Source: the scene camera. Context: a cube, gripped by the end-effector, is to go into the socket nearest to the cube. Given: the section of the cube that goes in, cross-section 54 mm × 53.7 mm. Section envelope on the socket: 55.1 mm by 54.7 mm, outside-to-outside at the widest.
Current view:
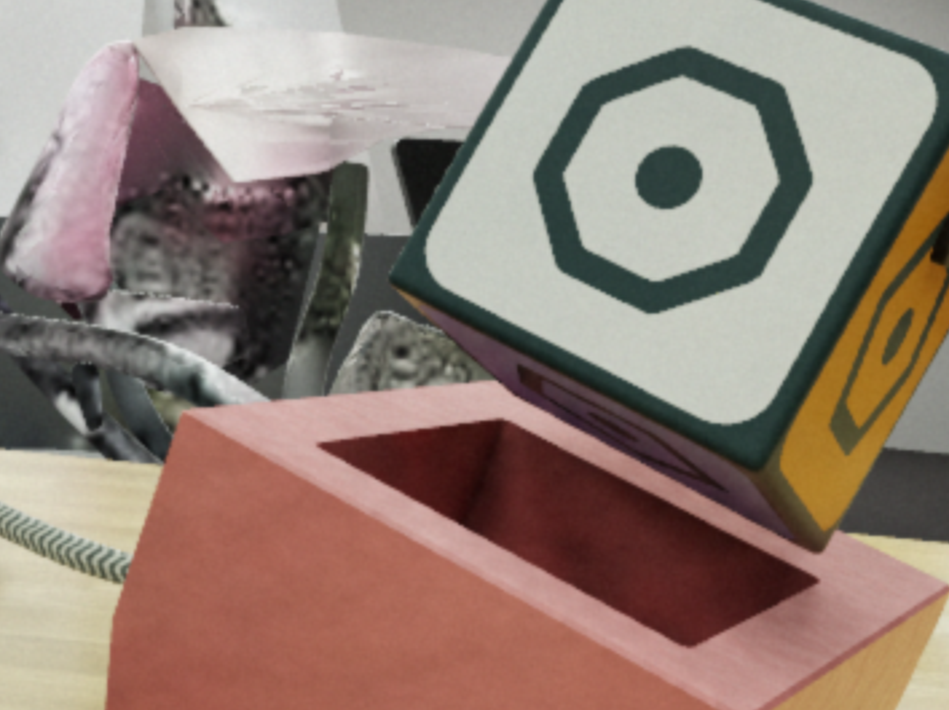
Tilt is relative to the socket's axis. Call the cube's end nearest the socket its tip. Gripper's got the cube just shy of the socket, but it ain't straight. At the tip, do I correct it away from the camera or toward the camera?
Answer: Away
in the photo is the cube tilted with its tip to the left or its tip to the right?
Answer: left
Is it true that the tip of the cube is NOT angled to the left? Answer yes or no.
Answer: no
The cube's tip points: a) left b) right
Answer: a
